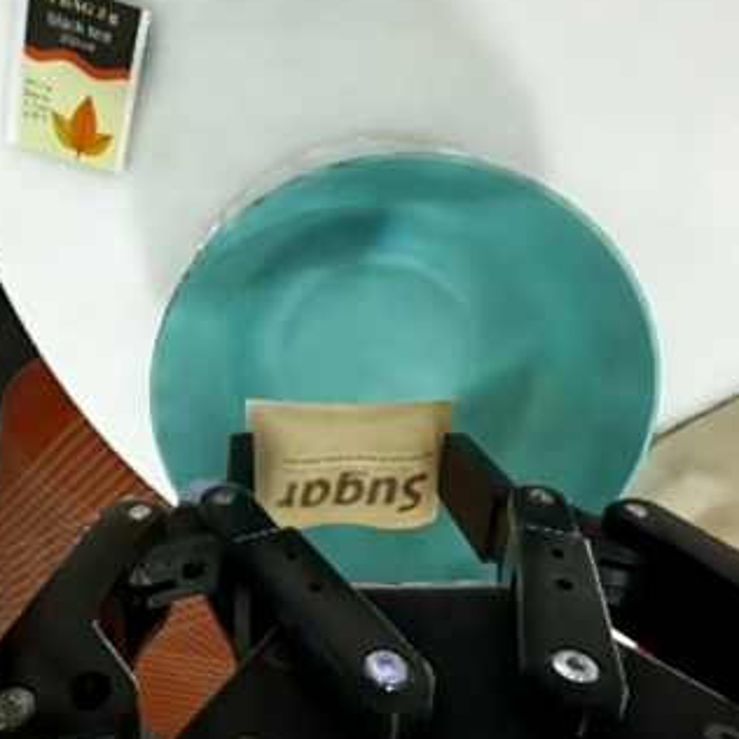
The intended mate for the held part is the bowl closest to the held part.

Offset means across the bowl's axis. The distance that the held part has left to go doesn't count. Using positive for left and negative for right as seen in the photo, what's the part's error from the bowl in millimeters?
+17.7 mm
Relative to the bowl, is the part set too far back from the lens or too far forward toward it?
Too far back from the lens, 4.5 mm.
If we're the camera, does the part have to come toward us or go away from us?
toward us
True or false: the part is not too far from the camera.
False
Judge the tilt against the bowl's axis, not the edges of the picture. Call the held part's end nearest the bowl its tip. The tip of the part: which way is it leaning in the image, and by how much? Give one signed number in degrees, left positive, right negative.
8°
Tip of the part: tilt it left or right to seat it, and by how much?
Right by 8°
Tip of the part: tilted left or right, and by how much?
Left by 8°
